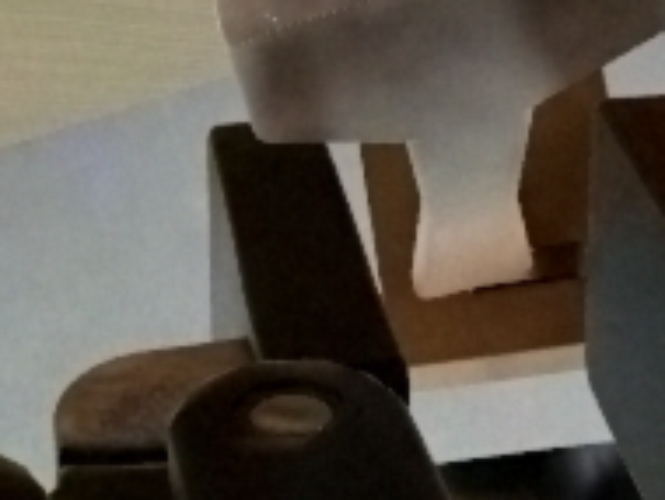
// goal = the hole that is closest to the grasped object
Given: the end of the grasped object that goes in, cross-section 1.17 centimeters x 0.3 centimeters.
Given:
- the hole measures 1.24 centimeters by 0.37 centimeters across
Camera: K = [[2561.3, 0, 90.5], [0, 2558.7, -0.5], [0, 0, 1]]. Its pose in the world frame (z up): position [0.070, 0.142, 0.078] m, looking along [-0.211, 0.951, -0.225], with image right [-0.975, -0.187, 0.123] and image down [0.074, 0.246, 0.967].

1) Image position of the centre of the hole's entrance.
[524, 266]
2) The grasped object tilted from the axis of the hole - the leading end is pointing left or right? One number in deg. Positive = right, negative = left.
-1
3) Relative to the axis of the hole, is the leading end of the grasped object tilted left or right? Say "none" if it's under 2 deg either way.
none
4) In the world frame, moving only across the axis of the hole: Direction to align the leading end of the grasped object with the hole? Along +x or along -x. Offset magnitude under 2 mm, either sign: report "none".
-x
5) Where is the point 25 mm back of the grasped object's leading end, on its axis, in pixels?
[470, 245]
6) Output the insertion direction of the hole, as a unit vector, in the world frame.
[-0.36, 0.93, 0.00]
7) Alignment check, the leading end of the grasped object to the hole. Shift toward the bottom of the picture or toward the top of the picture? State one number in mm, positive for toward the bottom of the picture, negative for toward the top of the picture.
-0.7
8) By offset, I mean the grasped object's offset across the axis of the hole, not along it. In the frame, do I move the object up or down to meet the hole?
up
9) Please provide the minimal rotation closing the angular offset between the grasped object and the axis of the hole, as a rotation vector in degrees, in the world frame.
[0, 0, 1]
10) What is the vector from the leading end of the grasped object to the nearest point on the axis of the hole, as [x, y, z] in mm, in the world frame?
[-4.9, -1.8, -0.1]
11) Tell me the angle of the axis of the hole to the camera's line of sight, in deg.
6
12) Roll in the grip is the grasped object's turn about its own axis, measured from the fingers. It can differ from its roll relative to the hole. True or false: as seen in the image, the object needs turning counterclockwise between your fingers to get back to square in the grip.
False
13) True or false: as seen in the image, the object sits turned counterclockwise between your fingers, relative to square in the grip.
True
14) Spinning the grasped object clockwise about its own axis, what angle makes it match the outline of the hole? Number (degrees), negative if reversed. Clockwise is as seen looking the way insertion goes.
8
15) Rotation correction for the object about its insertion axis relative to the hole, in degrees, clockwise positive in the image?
+8
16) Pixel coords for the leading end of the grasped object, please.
[472, 272]
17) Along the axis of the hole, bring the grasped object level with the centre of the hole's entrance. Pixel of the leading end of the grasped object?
[472, 275]
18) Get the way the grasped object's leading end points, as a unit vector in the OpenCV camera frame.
[0.15, 0.20, 0.97]
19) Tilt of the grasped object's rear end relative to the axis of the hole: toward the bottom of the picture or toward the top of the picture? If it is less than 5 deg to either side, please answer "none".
none
